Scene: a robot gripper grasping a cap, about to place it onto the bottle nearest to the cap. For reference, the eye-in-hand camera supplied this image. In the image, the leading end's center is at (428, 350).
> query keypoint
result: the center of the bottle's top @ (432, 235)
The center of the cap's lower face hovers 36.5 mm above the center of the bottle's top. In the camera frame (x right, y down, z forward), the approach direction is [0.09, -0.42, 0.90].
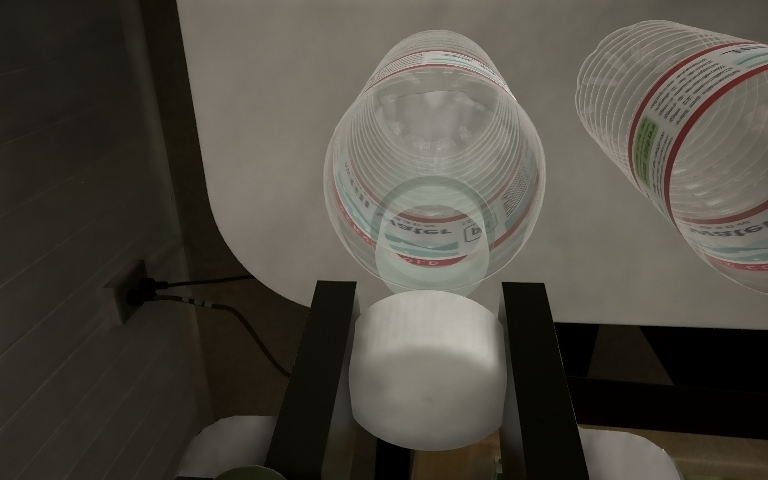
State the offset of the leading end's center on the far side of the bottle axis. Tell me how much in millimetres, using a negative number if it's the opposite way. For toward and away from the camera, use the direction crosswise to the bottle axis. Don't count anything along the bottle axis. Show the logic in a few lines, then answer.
Leading end at (428, 350), bottle at (432, 235)
Gap along the axis ≈ 36.5 mm
Pushed straight on, it lands at (431, 256)
Its miss has a component of 20.4 px farther from the camera
Scale that way ≈ 3.92 px/mm
Offset = 20.4 / 3.92 = 5.2 mm
Final answer: 5.2

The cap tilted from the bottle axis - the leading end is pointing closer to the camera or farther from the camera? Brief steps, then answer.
If it were straight, the cap would be seen about 36° from end-on
It's seen about 47° from end-on
Its rear end leans 47 - 36 = 11° farther from the camera, so its leading end points closer to the camera
Final answer: Closer
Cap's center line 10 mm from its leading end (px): (426, 397)
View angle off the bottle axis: 25°
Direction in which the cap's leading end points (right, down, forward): [0.08, -0.58, 0.81]
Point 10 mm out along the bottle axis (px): (431, 255)
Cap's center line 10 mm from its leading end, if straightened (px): (426, 388)
